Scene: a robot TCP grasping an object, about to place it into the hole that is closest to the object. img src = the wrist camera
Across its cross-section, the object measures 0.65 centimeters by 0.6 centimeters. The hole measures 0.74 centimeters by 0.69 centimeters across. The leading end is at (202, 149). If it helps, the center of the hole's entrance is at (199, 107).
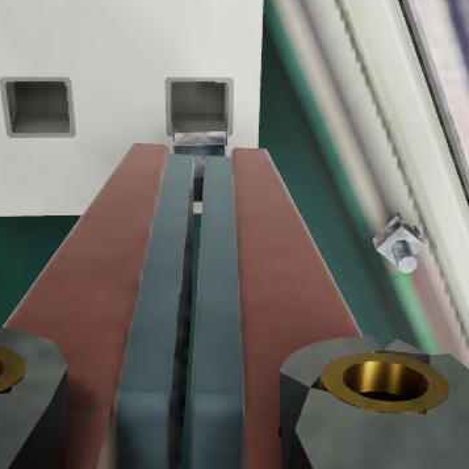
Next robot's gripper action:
Swing the object's tail end 5 degrees to the right, pivoting on its leading end. Twist it 4 degrees clockwise, as seen from its tail end. Move the object 2.2 mm nearer to the camera. Then guide it straight in.

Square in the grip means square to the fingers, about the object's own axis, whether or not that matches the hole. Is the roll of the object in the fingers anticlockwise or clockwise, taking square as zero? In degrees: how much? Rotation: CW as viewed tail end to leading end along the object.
anticlockwise, 5 degrees

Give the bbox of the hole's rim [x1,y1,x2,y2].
[170, 82, 228, 132]

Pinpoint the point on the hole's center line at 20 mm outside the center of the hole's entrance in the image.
(207, 180)

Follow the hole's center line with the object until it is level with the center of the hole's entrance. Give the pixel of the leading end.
(200, 123)

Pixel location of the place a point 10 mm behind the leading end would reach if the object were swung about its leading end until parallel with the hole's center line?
(206, 187)
